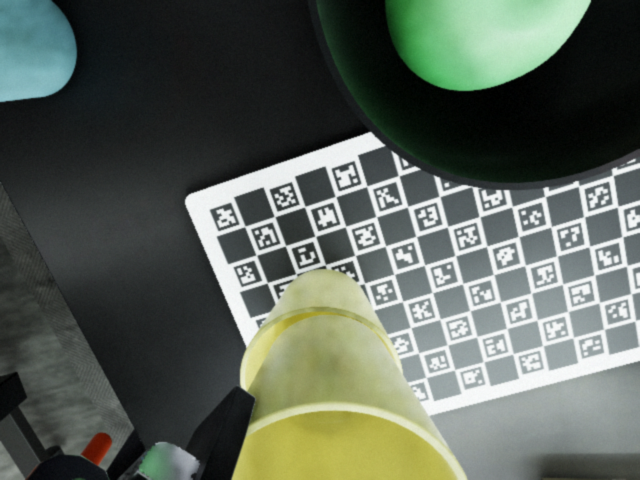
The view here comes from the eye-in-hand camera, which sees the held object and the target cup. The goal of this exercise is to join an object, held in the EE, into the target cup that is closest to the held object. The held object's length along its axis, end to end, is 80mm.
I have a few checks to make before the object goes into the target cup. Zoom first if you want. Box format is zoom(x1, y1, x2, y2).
zoom(220, 190, 510, 480)
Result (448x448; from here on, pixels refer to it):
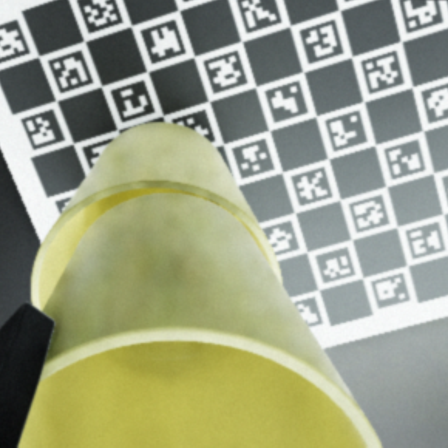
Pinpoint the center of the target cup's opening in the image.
(156, 296)
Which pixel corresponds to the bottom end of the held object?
(166, 280)
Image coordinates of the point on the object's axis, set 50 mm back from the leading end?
(170, 400)
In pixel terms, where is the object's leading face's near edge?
(169, 191)
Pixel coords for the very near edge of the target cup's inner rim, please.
(159, 187)
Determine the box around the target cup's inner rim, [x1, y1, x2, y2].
[39, 188, 273, 393]
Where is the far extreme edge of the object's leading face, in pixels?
(164, 364)
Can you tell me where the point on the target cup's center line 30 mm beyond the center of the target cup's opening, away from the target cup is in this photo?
(153, 364)
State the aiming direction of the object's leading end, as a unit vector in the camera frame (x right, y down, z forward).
[0.00, -0.23, 0.97]
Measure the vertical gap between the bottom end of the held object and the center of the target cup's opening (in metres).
0.0048 m
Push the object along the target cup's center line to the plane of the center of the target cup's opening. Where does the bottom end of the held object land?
(167, 271)
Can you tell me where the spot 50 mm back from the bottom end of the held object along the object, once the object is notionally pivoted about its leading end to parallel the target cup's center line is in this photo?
(164, 409)
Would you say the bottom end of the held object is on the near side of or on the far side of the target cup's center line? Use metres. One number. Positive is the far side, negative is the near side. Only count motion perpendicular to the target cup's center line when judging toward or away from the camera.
-0.0087
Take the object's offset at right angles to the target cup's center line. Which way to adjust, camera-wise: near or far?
Far.
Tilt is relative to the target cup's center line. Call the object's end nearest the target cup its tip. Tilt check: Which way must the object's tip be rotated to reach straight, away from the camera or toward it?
The tip must be rotated 2.6° toward the camera.
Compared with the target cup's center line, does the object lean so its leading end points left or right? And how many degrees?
left, 1.4°
